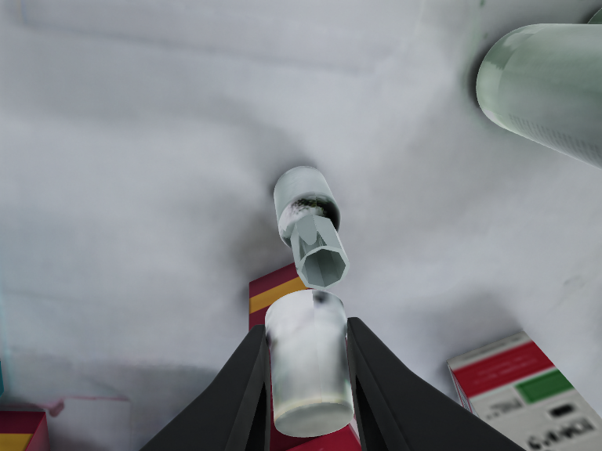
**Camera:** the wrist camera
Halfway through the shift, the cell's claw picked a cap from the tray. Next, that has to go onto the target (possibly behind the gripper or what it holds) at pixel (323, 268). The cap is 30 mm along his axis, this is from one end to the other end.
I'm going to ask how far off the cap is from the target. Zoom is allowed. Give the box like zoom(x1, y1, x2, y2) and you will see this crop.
zoom(150, 161, 440, 451)
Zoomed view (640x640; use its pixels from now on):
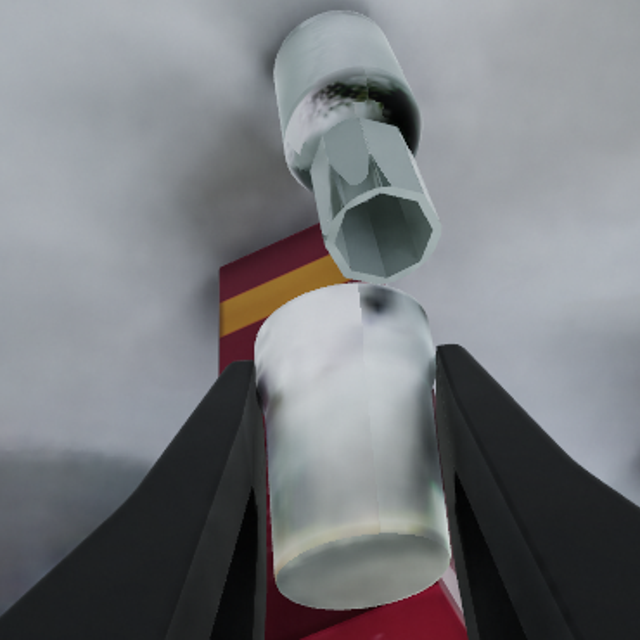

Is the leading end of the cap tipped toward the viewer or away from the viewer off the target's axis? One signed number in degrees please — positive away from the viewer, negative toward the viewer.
-16.4

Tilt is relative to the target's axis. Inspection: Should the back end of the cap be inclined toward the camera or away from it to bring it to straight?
The back end should be inclined 16.4° toward the camera.

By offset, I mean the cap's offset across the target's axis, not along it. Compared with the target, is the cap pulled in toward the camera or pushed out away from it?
Pulled in

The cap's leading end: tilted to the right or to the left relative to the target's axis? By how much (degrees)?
right, 5.6 degrees

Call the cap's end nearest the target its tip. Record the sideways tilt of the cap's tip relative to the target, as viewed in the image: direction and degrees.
Right, 5.6°

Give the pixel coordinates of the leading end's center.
(341, 333)

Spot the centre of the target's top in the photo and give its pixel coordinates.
(383, 236)

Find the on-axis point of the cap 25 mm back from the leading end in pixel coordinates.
(358, 531)

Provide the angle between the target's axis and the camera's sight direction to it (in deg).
32.6 degrees

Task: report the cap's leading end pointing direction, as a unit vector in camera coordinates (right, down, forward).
[-0.07, -0.68, 0.73]

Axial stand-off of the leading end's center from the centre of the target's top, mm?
22.3 mm

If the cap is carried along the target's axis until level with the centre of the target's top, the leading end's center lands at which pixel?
(323, 239)

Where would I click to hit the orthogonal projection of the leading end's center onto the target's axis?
(411, 329)

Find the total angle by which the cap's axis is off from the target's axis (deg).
17.3 degrees
